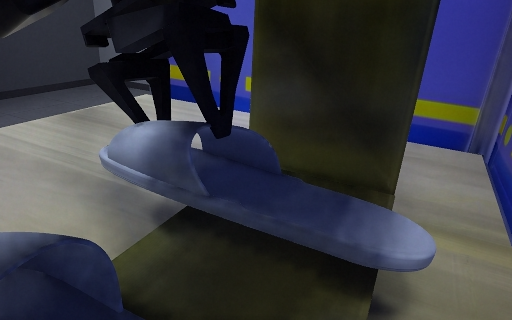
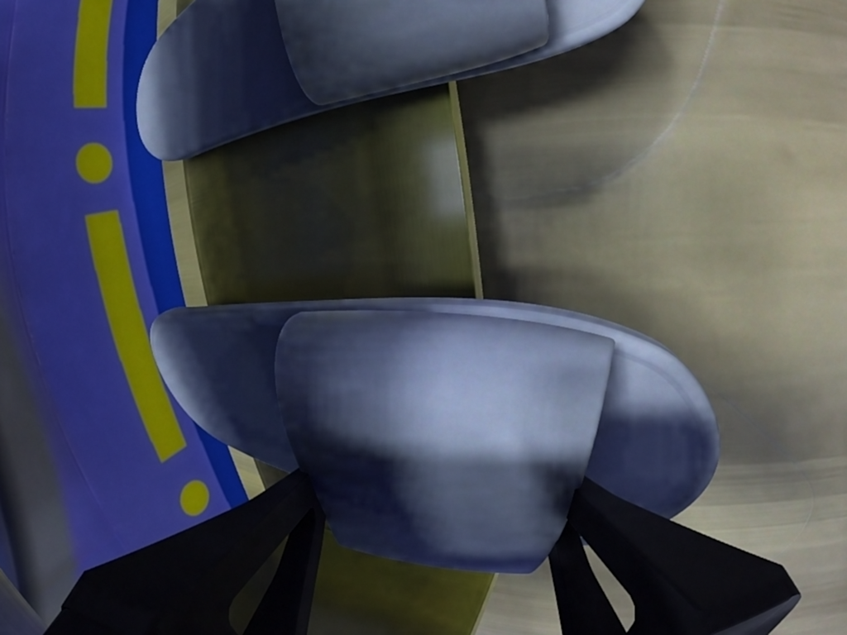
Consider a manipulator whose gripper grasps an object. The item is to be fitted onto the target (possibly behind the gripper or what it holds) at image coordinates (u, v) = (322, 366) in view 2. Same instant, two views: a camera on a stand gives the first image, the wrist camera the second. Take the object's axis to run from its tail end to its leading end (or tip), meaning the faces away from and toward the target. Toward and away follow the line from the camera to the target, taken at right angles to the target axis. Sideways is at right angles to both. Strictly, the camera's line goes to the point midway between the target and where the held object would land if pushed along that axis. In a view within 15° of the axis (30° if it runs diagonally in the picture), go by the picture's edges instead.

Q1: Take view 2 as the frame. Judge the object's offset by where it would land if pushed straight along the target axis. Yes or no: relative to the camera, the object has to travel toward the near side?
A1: No

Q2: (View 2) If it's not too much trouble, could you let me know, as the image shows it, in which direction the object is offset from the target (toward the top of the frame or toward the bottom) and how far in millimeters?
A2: Toward the bottom of the frame, 23.4 mm

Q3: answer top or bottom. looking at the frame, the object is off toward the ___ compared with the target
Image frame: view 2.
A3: bottom

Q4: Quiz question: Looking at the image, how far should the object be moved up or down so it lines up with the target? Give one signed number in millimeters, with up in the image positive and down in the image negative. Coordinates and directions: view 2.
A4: +23.4 mm

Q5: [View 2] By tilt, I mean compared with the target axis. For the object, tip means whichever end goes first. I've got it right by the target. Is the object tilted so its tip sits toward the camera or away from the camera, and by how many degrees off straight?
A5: Tip toward the camera, 8°

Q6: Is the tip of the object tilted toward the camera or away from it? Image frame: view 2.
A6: toward

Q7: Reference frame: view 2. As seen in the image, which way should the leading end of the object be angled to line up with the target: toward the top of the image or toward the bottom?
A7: bottom

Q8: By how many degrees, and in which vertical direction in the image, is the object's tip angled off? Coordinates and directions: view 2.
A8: 8° up
